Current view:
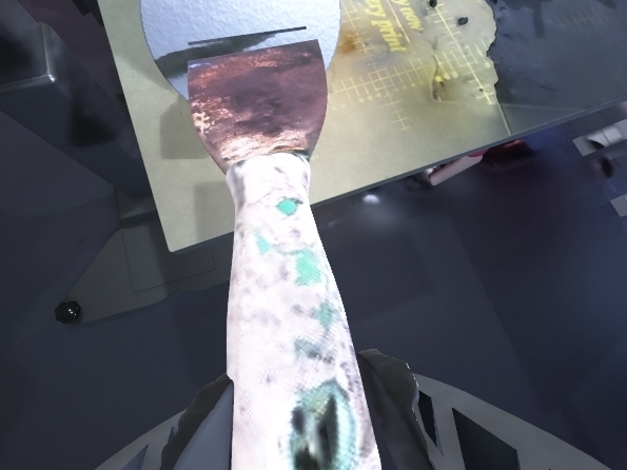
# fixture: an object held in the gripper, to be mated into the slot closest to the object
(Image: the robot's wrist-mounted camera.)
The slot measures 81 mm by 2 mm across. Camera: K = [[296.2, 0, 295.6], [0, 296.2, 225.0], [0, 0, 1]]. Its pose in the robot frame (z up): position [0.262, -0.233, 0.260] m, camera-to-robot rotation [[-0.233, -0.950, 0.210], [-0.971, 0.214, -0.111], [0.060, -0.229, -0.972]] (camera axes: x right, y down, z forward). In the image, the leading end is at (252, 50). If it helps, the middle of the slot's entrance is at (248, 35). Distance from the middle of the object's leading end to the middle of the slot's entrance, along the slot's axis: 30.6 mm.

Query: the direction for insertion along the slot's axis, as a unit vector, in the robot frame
[0.92, 0.00, -0.39]
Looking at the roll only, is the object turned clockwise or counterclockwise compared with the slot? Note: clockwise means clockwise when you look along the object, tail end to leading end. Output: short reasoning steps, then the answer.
Across its leading end, its midline runs from (188, 61) to (317, 39)
Matched to the slot, that would run from (186, 57) to (317, 44)
So it's rolled about 4° counterclockwise
So: Counterclockwise
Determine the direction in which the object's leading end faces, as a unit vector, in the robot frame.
[0.92, -0.09, -0.39]
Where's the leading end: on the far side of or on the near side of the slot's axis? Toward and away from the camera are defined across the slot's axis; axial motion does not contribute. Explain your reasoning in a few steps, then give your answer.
Leading end at (252, 50), slot at (248, 35)
Gap along the axis ≈ 30.6 mm
Pushed straight in, it lands at (245, 30)
Its miss has a component of 6.1 px to the near side
Scale that way ≈ 1.66 px/mm
Offset = 6.1 / 1.66 = 3.7 mm
So: Near side
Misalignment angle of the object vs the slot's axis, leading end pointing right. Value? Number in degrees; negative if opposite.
5
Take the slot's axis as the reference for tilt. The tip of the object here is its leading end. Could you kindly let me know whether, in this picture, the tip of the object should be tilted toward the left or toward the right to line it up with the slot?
The tip should be tilted toward the left.
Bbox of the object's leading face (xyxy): [187, 39, 317, 61]
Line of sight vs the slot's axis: 22 degrees
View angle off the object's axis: 23 degrees
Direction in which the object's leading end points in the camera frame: [-0.15, -0.80, 0.58]
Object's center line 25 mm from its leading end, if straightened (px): (259, 70)
